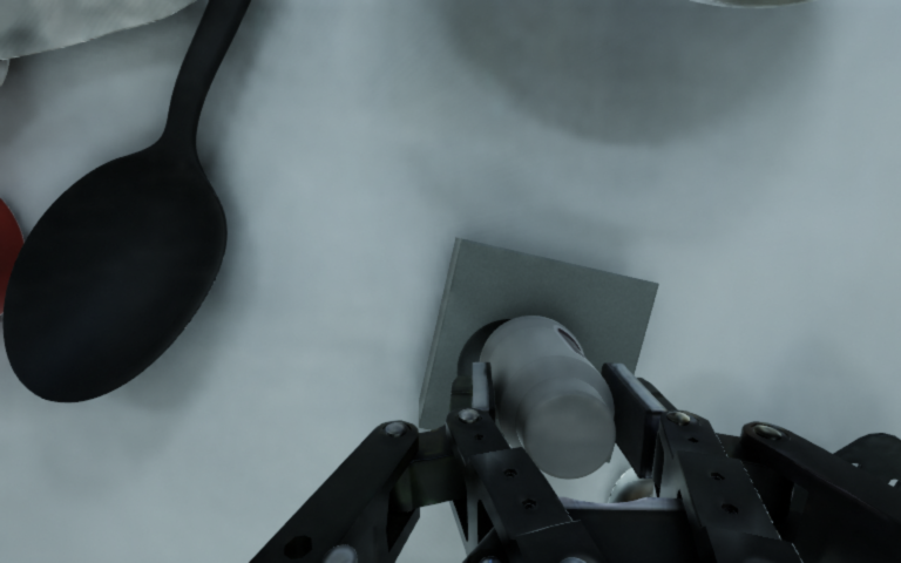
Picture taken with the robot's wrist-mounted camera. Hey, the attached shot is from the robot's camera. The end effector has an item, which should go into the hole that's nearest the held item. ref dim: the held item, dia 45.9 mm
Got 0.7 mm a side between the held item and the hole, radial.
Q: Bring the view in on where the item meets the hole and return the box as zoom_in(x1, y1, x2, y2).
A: zoom_in(430, 230, 720, 520)
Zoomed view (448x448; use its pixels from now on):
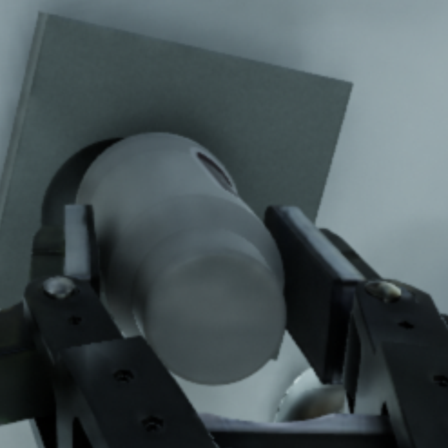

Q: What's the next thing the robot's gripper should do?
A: Swing the item's back end 6 deg right, pivoting on its leading end. Shift the item 9 mm left and 3 mm toward the bottom of the picture. Then slide it straight in.

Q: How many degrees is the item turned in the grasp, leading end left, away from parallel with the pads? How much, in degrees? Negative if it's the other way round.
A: 0

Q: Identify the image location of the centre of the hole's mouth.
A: (120, 216)

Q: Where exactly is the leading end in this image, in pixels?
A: (154, 210)

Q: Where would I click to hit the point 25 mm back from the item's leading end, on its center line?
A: (168, 238)

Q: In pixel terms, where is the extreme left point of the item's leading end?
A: (73, 209)

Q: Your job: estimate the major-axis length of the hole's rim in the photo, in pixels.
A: 161 px

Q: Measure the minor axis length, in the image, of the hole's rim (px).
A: 152 px

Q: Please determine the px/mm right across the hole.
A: 3.4

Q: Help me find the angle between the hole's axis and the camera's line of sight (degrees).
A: 21 deg

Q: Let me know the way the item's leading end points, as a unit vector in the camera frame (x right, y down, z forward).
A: [0.03, -0.09, 1.00]

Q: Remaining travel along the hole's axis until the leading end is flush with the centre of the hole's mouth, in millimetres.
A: 5 mm

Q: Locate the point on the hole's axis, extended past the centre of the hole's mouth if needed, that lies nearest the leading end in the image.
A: (124, 222)

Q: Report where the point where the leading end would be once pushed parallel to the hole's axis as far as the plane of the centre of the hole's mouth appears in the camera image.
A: (149, 204)

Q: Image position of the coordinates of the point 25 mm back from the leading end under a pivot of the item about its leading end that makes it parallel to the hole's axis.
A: (178, 241)

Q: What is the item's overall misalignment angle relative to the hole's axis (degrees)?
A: 6 deg
